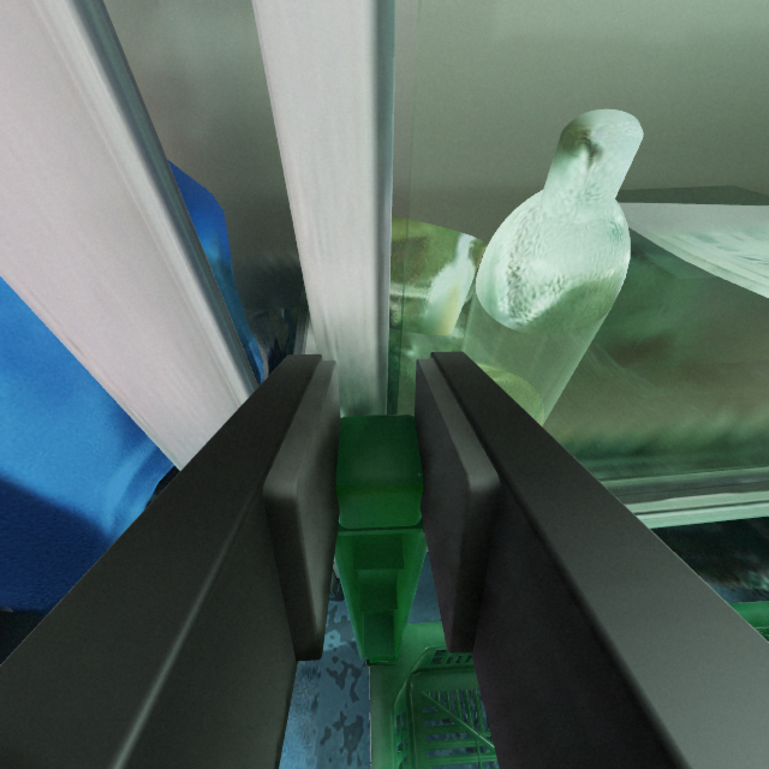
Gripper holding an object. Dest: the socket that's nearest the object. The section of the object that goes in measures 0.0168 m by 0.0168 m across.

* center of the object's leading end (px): [379, 641]
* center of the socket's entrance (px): [382, 642]
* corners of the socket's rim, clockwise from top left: [367, 624], [395, 622], [398, 660], [368, 663]
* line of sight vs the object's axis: 9 degrees
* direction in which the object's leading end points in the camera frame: [-0.01, 0.74, 0.67]
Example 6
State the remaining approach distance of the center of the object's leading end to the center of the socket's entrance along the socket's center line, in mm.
Can't tell exactly from nearly end-on: probably 0 to 22 mm. A side view would help.
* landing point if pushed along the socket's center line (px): [379, 641]
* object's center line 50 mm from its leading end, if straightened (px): [378, 629]
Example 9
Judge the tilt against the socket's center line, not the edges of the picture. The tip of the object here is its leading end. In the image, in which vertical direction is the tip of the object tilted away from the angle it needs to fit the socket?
Down
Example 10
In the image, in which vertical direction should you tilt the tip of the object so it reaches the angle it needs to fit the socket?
Up
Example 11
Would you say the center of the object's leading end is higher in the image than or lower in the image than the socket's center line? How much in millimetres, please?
higher, 0.5 mm
